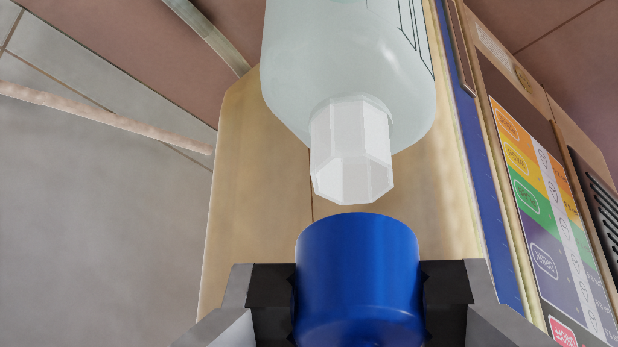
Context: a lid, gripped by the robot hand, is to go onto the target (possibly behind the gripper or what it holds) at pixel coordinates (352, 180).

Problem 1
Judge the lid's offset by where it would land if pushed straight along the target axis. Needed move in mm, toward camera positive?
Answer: -7.7 mm
